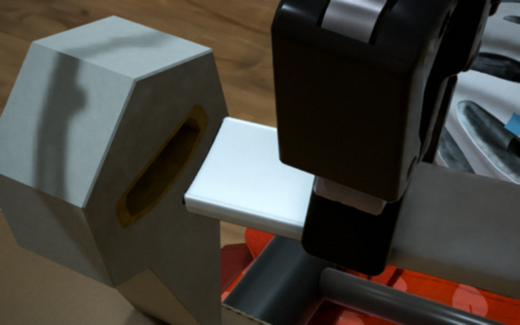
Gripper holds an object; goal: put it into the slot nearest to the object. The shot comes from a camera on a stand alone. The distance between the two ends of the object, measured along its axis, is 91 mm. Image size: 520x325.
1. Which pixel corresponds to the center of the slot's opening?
[164, 168]
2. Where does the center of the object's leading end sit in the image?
[204, 162]
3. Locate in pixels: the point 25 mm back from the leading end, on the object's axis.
[294, 185]
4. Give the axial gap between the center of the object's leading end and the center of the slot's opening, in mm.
22.4 mm
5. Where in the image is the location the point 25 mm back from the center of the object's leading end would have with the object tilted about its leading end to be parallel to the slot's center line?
[285, 193]
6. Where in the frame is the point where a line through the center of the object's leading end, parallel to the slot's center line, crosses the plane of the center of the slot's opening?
[136, 136]
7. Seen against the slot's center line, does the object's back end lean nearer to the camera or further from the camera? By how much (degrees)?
Further, 9 degrees
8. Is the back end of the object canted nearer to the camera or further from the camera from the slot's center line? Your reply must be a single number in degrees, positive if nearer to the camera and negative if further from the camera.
-9
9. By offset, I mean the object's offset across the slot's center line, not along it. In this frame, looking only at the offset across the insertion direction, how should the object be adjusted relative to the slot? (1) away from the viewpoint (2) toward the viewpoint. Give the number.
1
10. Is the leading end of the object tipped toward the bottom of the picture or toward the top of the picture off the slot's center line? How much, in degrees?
Down, 7 degrees
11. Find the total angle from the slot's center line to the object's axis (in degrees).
12 degrees
